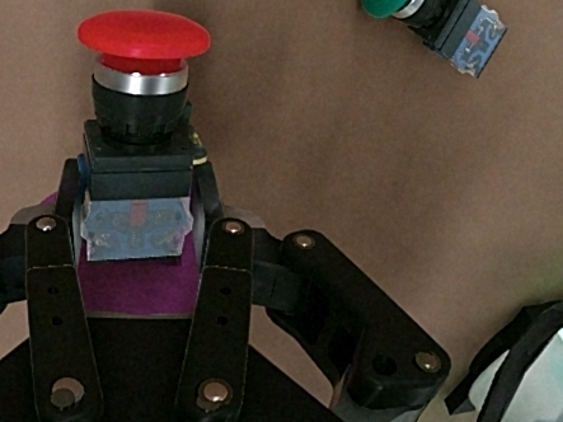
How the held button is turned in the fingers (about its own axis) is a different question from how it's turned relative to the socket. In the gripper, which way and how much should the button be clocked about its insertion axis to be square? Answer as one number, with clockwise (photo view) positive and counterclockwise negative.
10.7°

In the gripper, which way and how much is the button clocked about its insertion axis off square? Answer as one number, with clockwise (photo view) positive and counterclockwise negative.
-10.7°

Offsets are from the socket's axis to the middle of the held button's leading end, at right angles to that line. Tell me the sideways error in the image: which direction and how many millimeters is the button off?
Left, 3.9 mm

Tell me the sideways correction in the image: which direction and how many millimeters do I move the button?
Right, 3.9 mm

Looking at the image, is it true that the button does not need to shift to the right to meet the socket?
No

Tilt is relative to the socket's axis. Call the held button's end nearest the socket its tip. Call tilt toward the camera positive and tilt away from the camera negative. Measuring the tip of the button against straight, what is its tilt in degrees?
+4.3°

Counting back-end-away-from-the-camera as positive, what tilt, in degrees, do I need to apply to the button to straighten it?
-4.3 degrees

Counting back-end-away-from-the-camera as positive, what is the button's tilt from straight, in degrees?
4.3 degrees

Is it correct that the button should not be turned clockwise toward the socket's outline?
No

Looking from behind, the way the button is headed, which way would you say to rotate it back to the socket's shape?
Clockwise.

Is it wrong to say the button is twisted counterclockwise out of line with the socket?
No

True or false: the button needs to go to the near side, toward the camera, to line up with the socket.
False

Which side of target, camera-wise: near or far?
Near.
